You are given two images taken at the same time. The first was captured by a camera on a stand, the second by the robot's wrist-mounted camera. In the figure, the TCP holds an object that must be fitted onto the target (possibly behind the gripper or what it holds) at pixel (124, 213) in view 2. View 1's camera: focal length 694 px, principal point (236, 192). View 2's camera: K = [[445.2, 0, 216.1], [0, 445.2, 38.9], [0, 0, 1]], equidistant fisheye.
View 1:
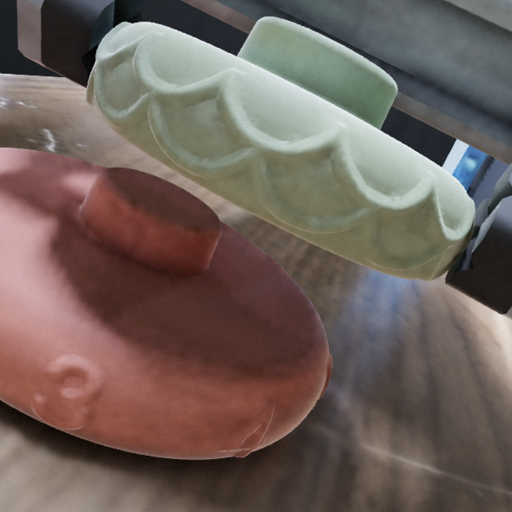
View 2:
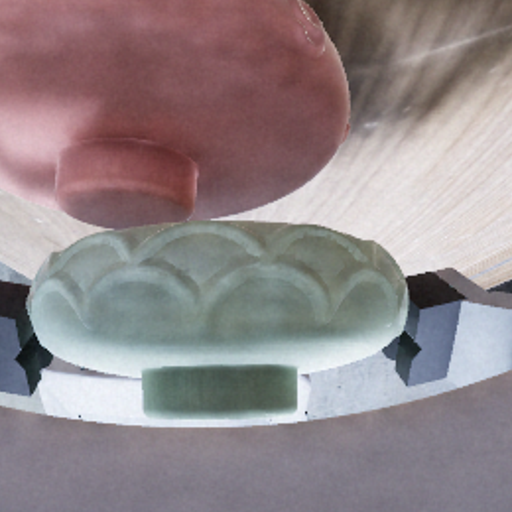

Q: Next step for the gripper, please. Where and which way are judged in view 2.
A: Swing the object's rear end 8° farther from the camera, pivoting on its leading end. Shift the object 17.3 mm left and 7.7 mm closer to the camera. Then slide it straight on.
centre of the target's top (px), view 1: (164, 196)
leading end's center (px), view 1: (255, 194)
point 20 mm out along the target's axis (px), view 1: (209, 101)
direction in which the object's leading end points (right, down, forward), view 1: [-0.46, 0.88, 0.10]
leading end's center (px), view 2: (217, 282)
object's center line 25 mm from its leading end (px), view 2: (220, 410)
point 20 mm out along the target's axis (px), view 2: (118, 322)
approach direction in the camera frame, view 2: [-0.03, -0.76, 0.65]
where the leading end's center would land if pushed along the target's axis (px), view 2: (215, 228)
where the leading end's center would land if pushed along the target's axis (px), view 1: (226, 250)

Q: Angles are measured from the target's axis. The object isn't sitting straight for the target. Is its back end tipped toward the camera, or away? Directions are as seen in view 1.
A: Away

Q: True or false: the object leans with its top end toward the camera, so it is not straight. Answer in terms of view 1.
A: False

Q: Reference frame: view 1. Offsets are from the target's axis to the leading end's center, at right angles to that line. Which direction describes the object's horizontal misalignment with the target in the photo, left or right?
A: Right

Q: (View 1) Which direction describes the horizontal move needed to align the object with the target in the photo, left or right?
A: Left

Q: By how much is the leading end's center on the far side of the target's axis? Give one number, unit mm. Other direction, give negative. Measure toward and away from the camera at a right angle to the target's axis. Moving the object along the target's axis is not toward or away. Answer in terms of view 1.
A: -12.3

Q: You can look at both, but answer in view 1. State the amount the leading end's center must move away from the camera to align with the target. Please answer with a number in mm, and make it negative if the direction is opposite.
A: 12.3
